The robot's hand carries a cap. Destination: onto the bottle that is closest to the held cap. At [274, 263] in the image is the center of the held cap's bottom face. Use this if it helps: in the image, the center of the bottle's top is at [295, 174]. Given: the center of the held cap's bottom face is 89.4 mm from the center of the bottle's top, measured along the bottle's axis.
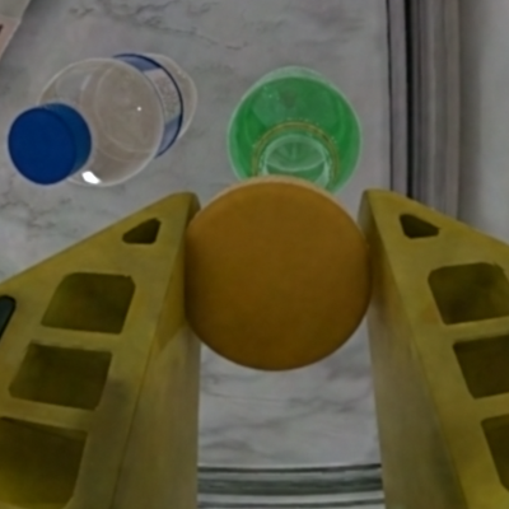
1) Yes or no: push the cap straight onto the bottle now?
No. Tilt the cap's rear end 11 degrees toward the bottom of the picture, pivoting on its leading end. Move the cap 4 mm to the right and 7 mm toward the bottom of the picture. Then slide it straight on.
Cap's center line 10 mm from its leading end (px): [273, 278]
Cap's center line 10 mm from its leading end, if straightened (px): [273, 290]
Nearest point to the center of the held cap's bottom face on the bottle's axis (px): [300, 300]
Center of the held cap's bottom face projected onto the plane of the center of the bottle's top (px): [282, 153]
